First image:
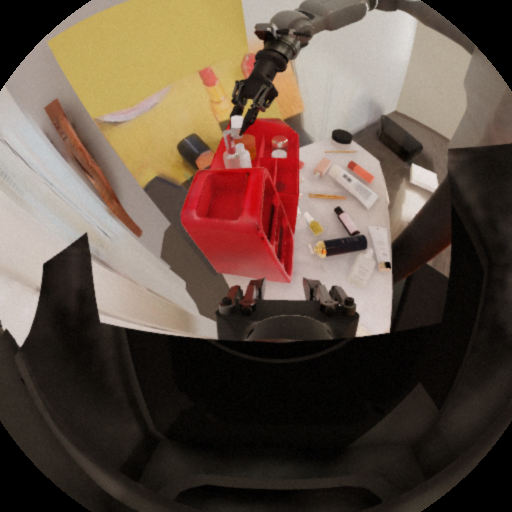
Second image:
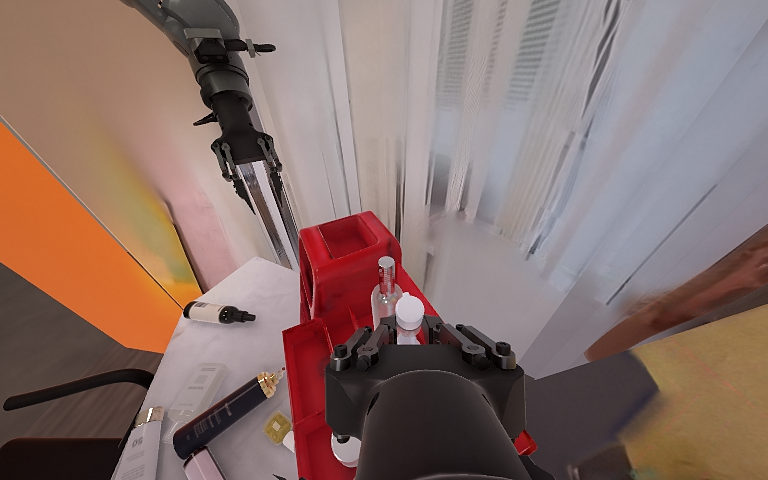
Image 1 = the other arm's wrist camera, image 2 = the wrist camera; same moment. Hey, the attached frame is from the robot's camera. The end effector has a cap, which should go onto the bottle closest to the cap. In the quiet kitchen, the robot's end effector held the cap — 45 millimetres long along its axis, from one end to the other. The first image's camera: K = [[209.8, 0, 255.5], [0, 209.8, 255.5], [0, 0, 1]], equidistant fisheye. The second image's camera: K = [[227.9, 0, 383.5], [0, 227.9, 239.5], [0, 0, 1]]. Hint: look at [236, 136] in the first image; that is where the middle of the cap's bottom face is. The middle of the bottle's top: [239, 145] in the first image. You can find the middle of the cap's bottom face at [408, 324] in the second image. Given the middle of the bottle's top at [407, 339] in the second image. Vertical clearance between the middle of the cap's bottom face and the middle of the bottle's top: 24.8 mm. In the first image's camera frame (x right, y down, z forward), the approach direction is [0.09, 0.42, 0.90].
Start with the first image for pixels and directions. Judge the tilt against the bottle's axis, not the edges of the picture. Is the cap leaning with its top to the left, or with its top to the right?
Top to the right
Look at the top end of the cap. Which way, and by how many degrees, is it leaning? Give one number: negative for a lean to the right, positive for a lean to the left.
-11°
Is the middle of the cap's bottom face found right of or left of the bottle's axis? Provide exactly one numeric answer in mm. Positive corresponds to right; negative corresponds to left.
-2.0
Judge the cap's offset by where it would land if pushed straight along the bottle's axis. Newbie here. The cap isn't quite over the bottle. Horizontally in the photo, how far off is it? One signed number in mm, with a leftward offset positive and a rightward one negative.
+2.0 mm
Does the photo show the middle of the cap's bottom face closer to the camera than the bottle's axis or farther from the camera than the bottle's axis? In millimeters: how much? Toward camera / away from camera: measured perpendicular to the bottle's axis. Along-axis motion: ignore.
closer, 1.2 mm
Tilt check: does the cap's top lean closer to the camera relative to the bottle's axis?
no
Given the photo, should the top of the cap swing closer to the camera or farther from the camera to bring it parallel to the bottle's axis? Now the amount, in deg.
closer, 11°
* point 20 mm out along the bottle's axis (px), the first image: [237, 138]
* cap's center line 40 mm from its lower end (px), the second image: [409, 310]
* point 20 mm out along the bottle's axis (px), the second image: [407, 329]
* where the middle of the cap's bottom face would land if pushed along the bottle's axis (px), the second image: [407, 337]
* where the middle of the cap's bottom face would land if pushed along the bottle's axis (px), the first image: [238, 146]
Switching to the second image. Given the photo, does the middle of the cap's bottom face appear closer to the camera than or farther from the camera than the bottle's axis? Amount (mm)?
farther, 2.3 mm
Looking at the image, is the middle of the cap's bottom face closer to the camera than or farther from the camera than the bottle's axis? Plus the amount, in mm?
farther, 2.3 mm
